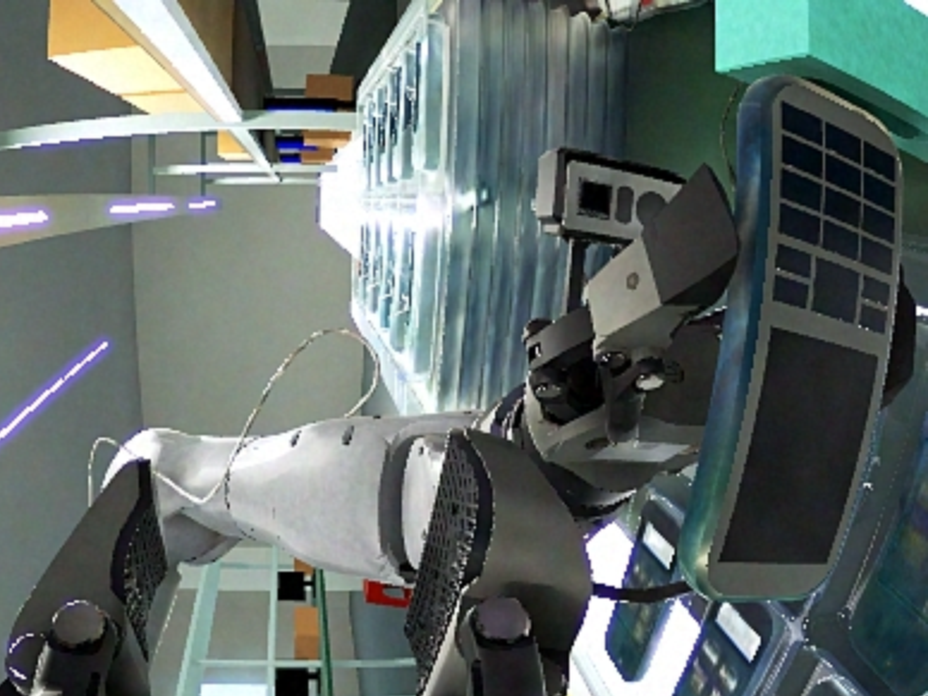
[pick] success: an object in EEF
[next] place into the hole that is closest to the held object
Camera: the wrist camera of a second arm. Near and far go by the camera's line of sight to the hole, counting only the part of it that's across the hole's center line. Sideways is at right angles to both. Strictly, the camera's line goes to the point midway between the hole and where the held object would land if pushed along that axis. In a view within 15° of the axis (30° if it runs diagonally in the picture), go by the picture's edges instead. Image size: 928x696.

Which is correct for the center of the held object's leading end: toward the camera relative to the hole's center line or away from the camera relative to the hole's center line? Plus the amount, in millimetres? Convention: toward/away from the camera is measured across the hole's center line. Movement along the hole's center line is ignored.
Can't tell exactly from this view: probably between 22.0 mm toward and 9.0 mm toward. A closer look or another angle would help.
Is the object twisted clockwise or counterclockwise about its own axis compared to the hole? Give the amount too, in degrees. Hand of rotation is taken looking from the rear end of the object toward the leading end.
Counterclockwise, 0.3°
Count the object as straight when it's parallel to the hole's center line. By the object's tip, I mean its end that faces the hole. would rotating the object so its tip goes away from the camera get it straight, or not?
no
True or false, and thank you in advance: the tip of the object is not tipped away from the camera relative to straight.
False
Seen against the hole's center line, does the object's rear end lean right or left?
Right
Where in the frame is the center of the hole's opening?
(866, 110)
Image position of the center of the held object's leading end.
(825, 98)
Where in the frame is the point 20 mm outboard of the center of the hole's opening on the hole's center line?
(861, 180)
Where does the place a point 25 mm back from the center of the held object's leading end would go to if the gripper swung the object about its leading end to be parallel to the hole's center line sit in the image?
(819, 193)
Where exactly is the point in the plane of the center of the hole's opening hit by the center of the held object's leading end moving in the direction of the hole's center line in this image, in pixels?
(826, 85)
